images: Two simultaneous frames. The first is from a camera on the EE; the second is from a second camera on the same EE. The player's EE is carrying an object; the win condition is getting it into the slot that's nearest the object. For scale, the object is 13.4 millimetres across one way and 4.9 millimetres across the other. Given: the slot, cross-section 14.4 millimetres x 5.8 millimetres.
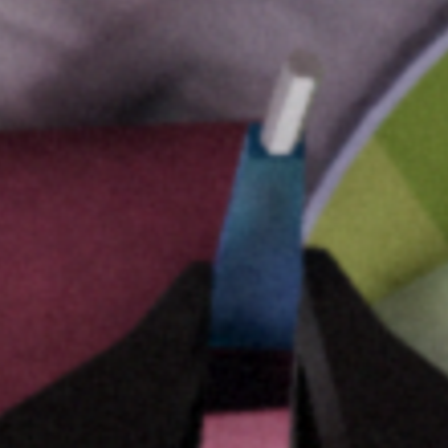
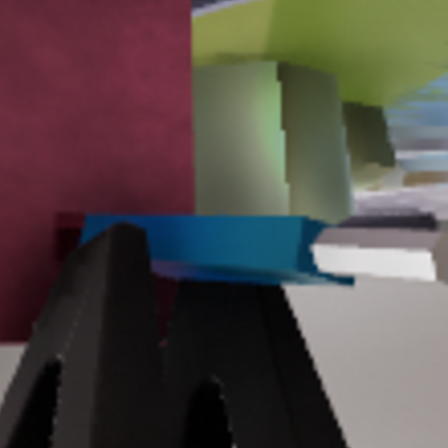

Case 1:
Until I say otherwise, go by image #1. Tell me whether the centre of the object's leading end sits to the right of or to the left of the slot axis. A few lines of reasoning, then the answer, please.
Leading end at [250, 336], slot at [229, 336]
Gap along the axis ≈ 0.8 mm
Pushed straight in, it lands at [249, 340]
Its miss has a component of 20.7 px right
Scale that way ≈ 7.48 px/mm
Offset = 20.7 / 7.48 = 2.8 mm
=> Right

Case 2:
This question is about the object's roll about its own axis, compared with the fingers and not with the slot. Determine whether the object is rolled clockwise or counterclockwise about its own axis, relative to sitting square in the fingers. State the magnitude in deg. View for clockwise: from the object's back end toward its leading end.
Counterclockwise, 1°

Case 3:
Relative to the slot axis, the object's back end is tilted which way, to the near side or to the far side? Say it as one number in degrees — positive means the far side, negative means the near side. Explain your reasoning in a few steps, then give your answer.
If it were straight, the object would be seen about 39° from end-on
It's seen about 34° from end-on
Its back end leans 39 - 34 = 5° to the near side, so its leading end points to the far side
=> -5

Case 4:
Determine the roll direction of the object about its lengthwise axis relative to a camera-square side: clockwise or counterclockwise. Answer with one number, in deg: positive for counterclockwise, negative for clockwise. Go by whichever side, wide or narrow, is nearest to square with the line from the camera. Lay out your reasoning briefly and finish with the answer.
Across its leading end, its midline runs from [199, 331] to [300, 340]
Square to the camera, that would run from [200, 328] to [299, 343]
So it's rolled about 5° counterclockwise
=> +5

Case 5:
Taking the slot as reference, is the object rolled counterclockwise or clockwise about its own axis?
Clockwise

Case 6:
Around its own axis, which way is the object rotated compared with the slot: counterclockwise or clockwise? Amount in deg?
Clockwise, 11°
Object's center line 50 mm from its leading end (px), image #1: [290, 78]
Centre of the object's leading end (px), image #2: [129, 246]
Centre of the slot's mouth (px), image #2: [107, 239]
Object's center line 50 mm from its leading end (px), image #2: [416, 256]
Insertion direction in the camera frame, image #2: [-0.47, 0.22, 0.86]
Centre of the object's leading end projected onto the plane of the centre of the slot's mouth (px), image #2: [125, 247]

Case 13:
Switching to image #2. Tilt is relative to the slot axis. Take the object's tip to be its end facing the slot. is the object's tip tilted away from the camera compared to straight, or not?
yes
